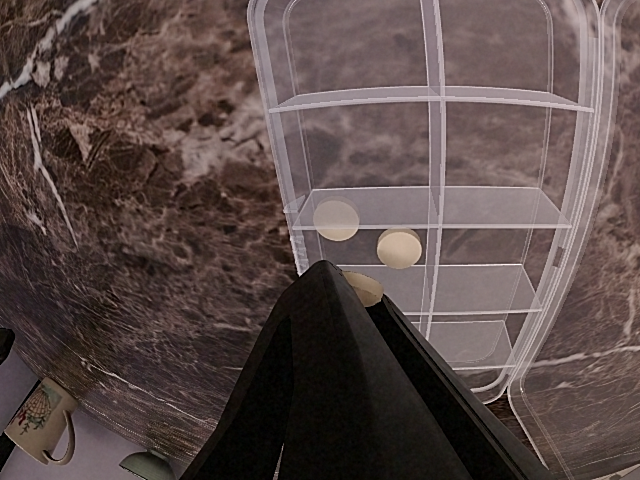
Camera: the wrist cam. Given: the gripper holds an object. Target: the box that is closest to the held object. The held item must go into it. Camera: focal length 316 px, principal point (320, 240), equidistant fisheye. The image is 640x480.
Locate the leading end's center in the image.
(357, 277)
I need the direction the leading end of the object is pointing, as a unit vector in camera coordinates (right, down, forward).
[0.28, -0.85, 0.45]
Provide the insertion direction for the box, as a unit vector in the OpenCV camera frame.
[0.19, -0.55, 0.81]
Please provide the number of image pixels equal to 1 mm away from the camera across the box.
3.4
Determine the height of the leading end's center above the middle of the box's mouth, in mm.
4
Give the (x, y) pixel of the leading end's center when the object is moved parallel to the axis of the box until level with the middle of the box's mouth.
(359, 264)
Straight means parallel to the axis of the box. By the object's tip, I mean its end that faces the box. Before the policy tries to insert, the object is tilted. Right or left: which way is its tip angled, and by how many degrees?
Right, 5.9 degrees
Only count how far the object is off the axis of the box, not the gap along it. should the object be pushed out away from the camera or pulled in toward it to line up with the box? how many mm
pushed out away from the camera, 3 mm
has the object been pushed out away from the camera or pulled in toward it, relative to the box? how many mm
pulled in toward the camera, 3 mm
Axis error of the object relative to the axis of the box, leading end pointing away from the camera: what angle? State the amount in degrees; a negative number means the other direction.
-26.7
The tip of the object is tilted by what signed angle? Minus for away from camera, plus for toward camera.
+26.7°
